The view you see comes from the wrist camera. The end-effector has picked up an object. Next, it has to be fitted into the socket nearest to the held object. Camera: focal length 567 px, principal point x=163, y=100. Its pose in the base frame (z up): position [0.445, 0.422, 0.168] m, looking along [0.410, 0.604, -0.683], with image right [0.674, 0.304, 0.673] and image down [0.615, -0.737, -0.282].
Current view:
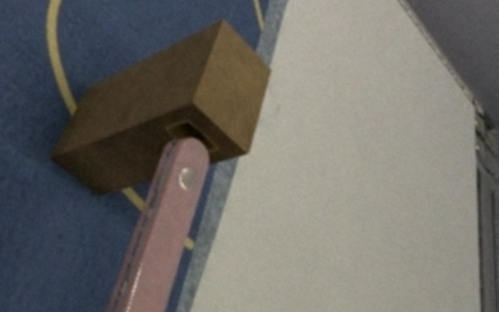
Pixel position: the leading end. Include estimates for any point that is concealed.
x=191, y=142
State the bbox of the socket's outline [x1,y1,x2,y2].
[166, 121, 216, 154]
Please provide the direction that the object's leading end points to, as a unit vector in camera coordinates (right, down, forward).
[0.31, -0.82, 0.48]
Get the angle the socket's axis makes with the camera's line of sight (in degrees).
55°
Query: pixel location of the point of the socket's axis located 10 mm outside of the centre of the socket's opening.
x=181, y=166
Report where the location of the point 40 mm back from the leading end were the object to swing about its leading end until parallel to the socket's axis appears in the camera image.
x=143, y=278
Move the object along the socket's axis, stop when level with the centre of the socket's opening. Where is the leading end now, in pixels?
x=195, y=129
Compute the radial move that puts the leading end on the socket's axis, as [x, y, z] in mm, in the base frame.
[2.6, 0.0, -4.0]
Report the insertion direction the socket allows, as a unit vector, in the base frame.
[0.00, 1.00, 0.00]
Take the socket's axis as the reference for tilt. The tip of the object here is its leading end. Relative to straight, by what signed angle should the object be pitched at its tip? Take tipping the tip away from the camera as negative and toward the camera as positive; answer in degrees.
-9°
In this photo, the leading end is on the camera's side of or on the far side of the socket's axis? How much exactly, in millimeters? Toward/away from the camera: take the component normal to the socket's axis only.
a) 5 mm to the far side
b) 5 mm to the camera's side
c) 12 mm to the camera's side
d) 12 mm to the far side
b
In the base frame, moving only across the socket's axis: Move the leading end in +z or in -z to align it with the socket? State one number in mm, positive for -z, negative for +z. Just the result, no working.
4
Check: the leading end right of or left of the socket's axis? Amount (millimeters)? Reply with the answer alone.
0 mm
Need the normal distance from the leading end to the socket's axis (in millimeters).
5 mm
